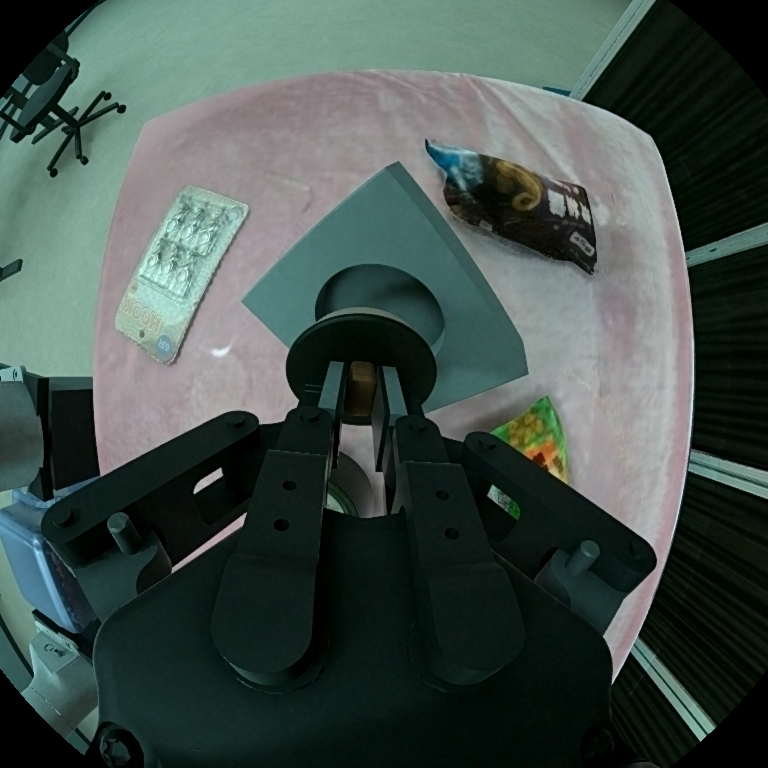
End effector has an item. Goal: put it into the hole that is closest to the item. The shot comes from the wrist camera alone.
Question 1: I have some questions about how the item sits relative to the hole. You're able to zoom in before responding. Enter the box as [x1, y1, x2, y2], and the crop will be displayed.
[280, 240, 490, 450]
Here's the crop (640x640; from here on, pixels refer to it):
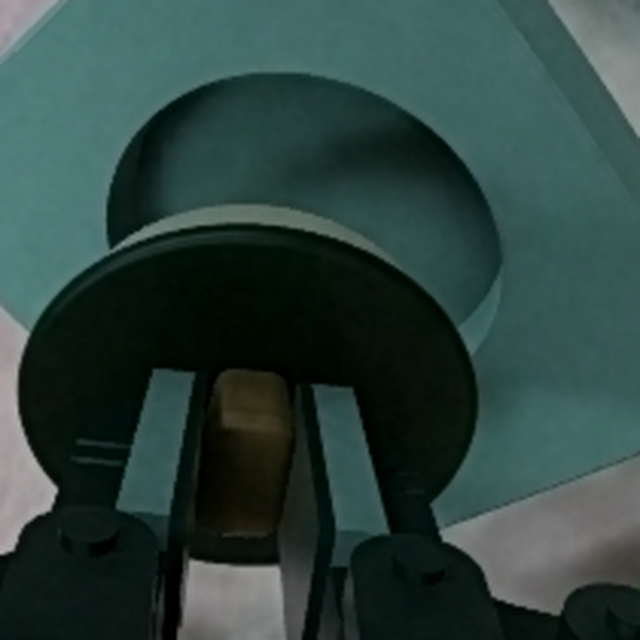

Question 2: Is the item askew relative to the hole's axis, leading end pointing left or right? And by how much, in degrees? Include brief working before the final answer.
Leading end at (249, 357)
20 mm back along its center line: (243, 463)
If it were straight, that would be at (207, 457)
The difference has a component of 35.7 px right
At about 7.98 px/mm, that's 35.7 / 7.98 = 4.5 mm
Its back end leans asin(4.5 / 20) = 13° that way, so its leading end points left
=> left, 13°

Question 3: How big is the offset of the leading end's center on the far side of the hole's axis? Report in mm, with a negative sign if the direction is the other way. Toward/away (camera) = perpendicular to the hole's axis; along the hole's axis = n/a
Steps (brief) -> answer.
Leading end at (249, 357), hole at (297, 261)
Gap along the axis ≈ 26.5 mm
Pushed straight in, it lands at (294, 255)
Its miss has a component of 4.4 px toward the camera
Scale that way ≈ 5.05 px/mm
Offset = 4.4 / 5.05 = 0.9 mm
=> -0.9
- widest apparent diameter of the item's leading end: 367 px
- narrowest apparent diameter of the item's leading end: 278 px
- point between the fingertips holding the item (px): (243, 473)
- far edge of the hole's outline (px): (239, 395)
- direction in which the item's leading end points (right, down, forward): [-0.01, -0.72, 0.70]
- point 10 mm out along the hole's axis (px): (281, 296)
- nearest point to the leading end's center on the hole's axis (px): (253, 364)
